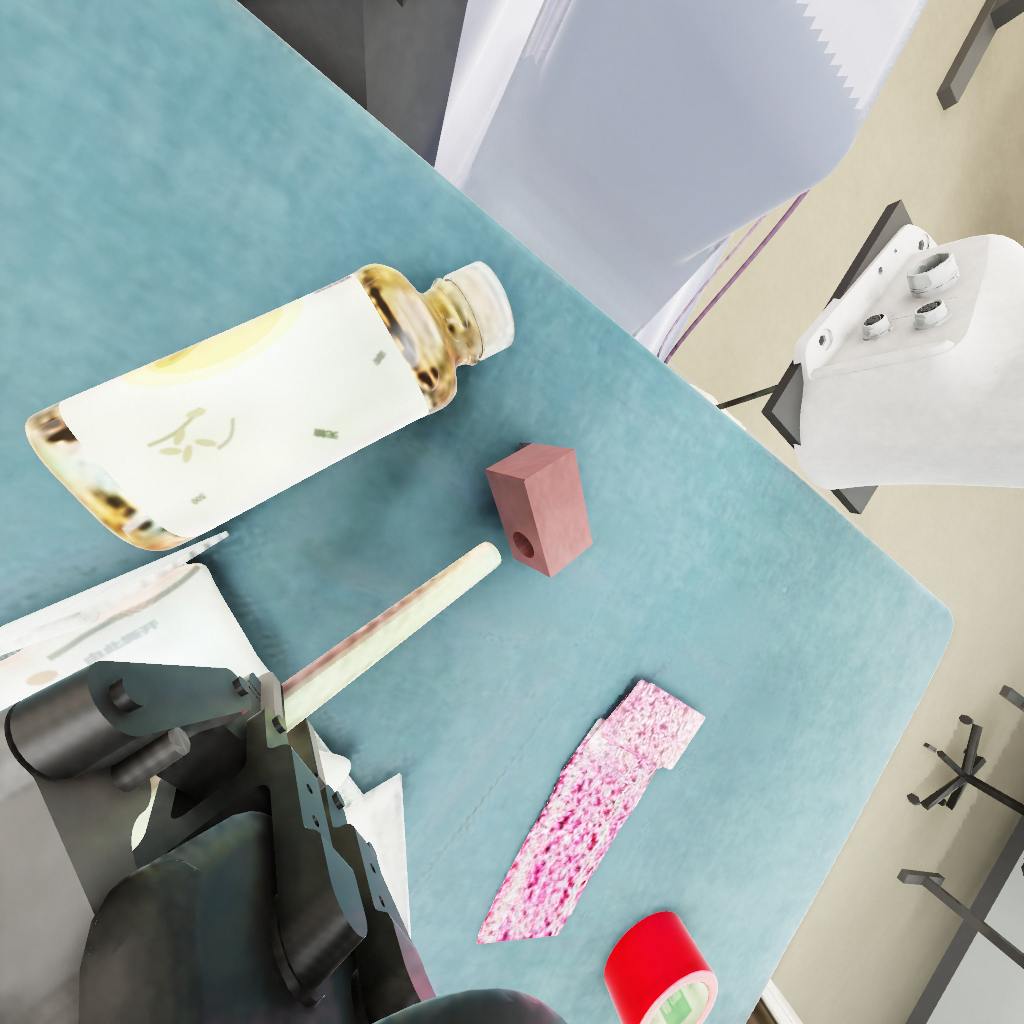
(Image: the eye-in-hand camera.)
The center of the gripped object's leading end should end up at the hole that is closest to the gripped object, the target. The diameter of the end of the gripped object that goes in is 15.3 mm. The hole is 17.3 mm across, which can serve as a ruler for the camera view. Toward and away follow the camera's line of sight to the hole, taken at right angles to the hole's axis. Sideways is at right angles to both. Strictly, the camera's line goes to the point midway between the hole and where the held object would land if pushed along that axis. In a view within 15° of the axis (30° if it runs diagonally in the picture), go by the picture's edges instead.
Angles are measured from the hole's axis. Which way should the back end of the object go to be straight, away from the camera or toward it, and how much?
Away from the camera, 6 degrees.
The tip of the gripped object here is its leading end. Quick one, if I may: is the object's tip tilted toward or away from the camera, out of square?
Away
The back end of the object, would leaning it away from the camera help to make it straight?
Yes
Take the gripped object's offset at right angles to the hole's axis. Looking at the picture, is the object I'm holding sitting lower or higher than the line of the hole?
higher
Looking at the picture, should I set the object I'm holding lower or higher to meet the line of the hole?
lower
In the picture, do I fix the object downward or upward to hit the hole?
Fix it downward in the picture.
